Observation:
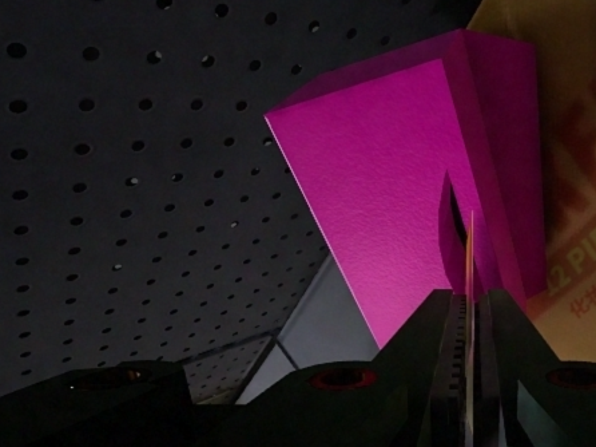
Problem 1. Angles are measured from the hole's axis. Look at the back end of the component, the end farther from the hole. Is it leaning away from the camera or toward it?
Away

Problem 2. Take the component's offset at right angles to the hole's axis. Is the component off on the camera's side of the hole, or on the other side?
the other side

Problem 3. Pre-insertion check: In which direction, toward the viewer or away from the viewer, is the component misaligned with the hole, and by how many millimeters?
Away from the viewer, 4.0 mm

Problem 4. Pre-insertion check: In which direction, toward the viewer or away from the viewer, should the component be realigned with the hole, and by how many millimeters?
Toward the viewer, 4.0 mm

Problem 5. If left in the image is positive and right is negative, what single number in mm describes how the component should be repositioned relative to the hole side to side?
+8.0 mm

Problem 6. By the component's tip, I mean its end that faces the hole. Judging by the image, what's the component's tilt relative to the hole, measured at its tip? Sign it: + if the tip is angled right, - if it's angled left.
-4.6°

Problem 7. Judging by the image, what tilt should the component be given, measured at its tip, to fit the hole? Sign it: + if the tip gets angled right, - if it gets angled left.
4.6°
